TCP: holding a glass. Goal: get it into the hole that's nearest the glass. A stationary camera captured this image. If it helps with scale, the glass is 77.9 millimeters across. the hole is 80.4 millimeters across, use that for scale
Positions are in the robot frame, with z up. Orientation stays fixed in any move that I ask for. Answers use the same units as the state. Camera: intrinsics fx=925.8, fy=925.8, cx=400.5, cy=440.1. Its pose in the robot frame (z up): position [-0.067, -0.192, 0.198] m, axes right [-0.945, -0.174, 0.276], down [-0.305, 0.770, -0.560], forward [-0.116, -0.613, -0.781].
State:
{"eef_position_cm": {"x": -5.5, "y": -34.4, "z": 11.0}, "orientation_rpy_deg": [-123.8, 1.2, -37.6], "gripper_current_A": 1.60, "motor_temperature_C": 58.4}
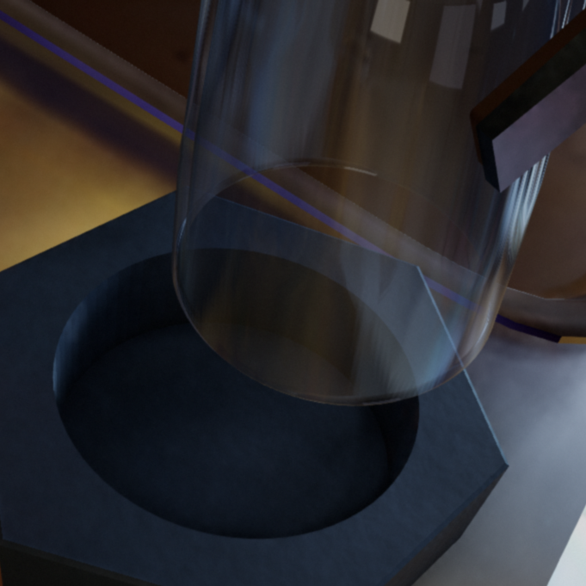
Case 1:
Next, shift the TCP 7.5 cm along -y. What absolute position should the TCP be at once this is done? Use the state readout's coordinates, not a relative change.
{"x": -5.5, "y": -41.9, "z": 11.0}
